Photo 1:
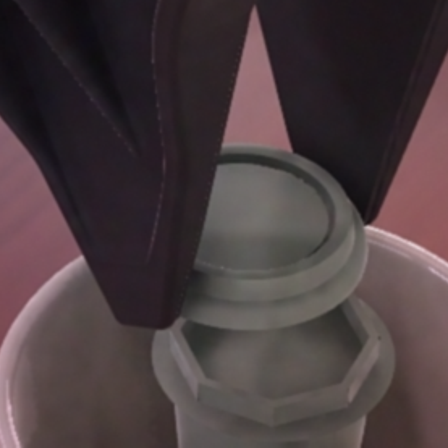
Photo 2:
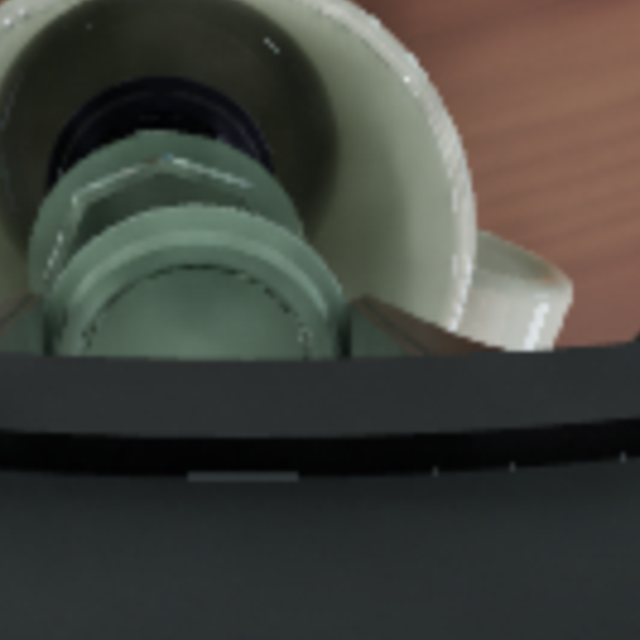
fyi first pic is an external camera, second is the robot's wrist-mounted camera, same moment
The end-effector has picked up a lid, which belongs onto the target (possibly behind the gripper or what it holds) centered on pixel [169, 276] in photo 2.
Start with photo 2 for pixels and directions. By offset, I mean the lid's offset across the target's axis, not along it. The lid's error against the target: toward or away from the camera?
Away
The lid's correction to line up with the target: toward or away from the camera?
Toward
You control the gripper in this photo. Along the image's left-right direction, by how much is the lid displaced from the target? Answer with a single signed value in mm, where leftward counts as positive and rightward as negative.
-2 mm
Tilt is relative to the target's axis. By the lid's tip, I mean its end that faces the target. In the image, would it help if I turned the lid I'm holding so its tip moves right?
No
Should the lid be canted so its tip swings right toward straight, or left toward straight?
Left
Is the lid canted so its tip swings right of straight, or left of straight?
Right
